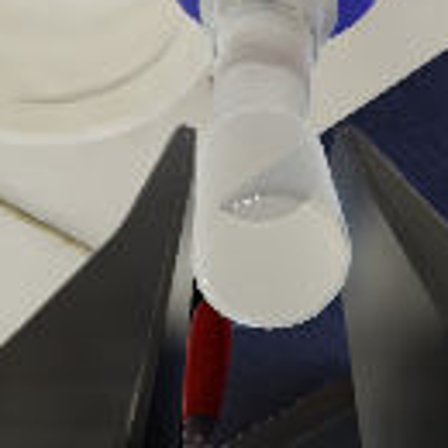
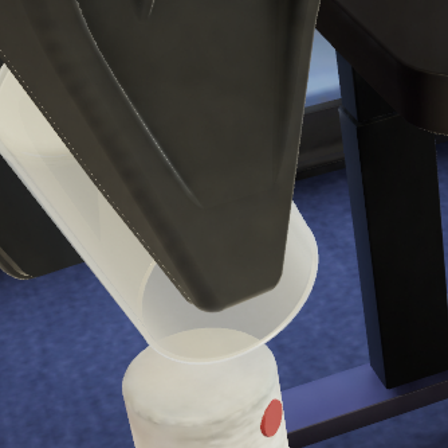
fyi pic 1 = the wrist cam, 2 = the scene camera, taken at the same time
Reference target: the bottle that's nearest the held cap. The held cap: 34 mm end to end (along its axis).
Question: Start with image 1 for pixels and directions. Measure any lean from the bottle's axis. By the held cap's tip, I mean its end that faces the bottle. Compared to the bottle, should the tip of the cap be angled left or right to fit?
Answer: Right.

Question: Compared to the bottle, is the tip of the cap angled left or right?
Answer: Left.

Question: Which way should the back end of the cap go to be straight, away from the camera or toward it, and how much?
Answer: Away from the camera, 22 degrees.

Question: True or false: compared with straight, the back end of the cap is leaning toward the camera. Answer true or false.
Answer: true

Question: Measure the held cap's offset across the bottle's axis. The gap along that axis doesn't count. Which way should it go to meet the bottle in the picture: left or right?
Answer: Left

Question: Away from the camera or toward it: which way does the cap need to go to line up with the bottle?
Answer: toward

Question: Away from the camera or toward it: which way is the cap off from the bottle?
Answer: away
